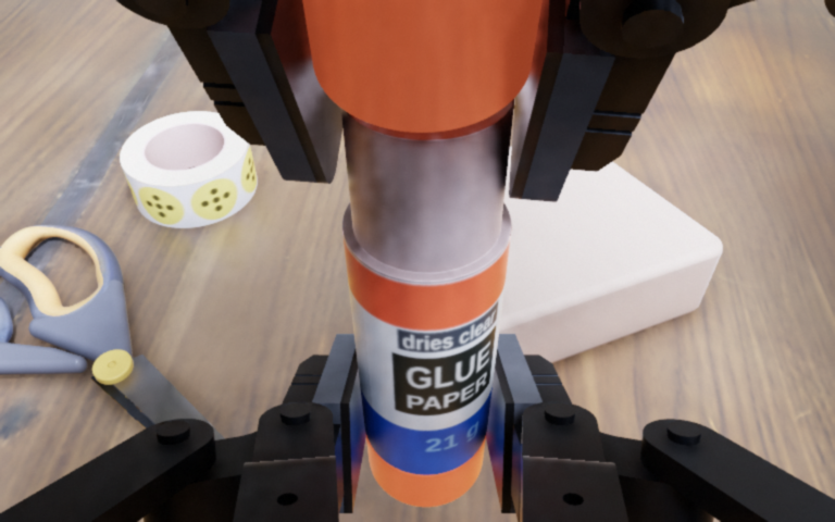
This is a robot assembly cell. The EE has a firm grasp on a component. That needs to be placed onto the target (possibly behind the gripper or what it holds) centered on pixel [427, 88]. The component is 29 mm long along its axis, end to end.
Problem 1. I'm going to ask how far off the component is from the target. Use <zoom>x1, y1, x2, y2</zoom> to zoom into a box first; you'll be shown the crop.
<zoom>310, 0, 660, 350</zoom>
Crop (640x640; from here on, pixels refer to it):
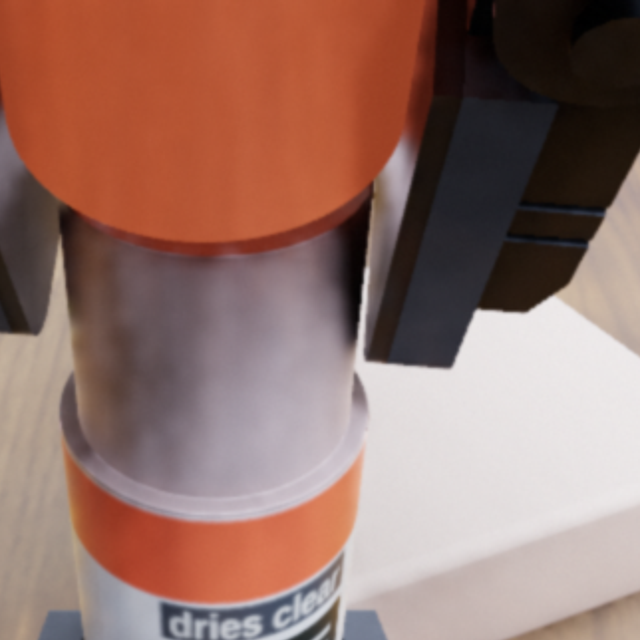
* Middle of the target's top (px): [214, 162]
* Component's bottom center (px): [205, 94]
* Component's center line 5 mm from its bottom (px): [205, 32]
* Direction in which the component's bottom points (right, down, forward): [0.00, 0.53, 0.85]
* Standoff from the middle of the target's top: 7.9 mm
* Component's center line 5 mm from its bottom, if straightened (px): [205, 23]
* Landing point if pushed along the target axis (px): [205, 195]
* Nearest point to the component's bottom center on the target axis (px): [215, 62]
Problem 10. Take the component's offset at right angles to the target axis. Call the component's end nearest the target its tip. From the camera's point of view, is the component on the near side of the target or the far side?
The near side.
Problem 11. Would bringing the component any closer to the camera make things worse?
Yes
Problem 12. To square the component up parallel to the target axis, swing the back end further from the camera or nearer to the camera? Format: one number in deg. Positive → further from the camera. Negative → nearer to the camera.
12
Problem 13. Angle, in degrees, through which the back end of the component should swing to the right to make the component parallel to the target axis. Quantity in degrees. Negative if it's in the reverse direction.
0
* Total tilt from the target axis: 12°
